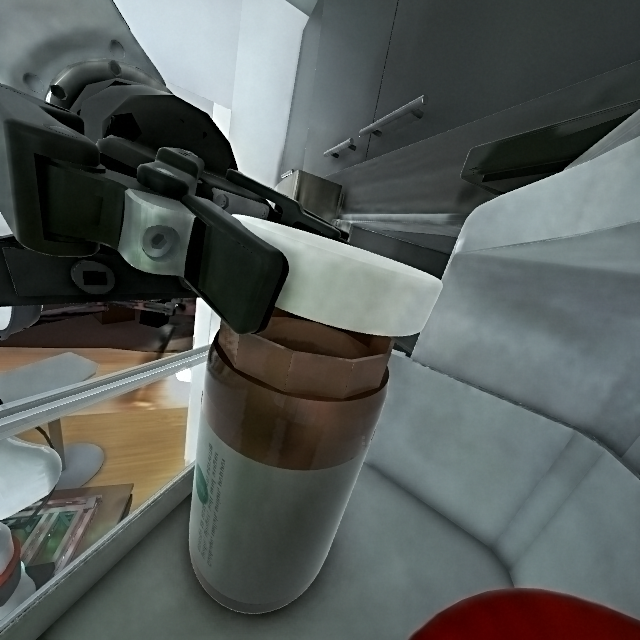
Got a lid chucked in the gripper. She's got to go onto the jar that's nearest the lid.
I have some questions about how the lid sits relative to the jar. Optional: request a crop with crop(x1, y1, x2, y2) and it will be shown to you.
crop(110, 170, 480, 540)
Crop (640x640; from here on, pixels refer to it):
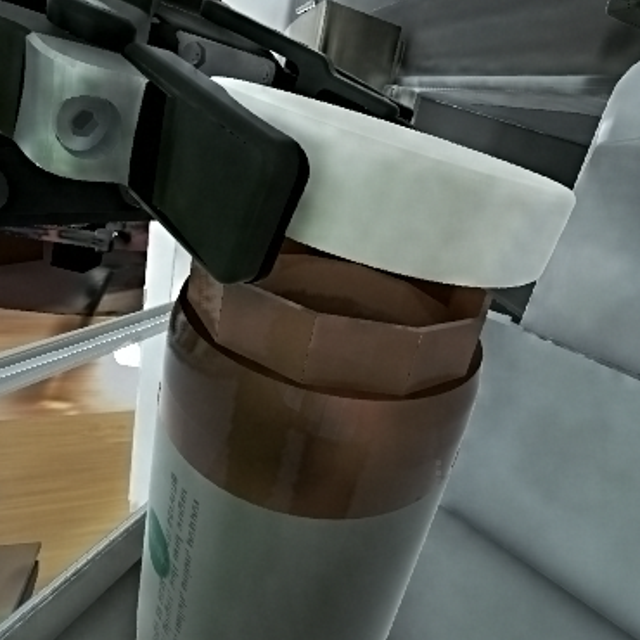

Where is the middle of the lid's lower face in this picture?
[372, 204]

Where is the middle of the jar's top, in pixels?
[350, 255]

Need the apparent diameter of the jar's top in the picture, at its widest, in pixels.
301 px

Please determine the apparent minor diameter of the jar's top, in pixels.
99 px

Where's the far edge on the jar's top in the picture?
[358, 223]

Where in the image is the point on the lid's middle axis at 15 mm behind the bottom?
[393, 135]

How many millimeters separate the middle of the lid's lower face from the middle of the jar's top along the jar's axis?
13.2 mm

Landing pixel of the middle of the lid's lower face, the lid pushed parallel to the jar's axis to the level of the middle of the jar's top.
[358, 259]

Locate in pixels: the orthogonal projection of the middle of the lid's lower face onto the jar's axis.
[363, 200]

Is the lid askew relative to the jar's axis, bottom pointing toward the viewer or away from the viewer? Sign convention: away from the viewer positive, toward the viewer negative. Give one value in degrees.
3

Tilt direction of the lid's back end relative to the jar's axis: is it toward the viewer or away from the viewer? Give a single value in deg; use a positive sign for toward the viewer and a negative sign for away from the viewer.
3

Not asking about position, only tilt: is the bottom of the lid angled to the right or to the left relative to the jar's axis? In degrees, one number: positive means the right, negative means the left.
-3

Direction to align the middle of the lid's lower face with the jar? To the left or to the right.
left

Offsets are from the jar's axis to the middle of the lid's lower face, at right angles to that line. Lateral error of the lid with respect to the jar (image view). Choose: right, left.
Right

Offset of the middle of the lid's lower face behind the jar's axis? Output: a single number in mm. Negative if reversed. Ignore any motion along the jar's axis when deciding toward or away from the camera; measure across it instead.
-1.5
